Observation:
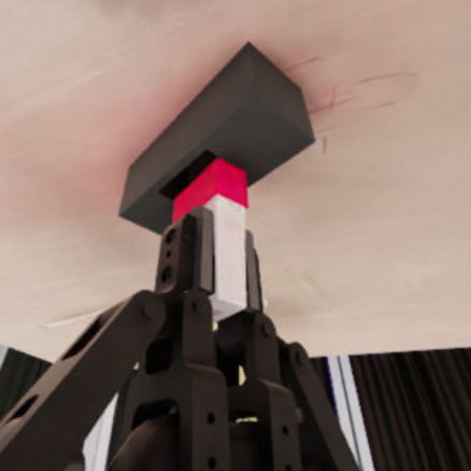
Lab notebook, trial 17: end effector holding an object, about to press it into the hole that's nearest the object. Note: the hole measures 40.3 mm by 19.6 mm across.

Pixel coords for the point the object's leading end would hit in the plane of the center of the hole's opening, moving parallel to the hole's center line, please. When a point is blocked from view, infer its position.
(208, 181)
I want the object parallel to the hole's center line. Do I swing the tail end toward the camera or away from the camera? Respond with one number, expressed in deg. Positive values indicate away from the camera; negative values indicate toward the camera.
-1.0
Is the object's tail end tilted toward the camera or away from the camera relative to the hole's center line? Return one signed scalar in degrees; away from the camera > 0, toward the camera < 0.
1.0
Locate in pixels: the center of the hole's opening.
(195, 181)
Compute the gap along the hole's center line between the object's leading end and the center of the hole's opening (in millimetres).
3.1 mm
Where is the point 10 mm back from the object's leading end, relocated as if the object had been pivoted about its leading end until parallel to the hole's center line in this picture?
(208, 201)
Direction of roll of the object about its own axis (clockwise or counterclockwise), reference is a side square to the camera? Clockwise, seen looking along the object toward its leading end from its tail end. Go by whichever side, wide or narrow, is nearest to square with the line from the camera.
clockwise
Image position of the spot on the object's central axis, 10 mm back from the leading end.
(208, 201)
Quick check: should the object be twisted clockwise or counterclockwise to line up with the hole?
clockwise
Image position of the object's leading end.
(208, 186)
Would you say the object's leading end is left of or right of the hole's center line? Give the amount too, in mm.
right, 6.7 mm
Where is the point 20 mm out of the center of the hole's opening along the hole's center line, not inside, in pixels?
(193, 212)
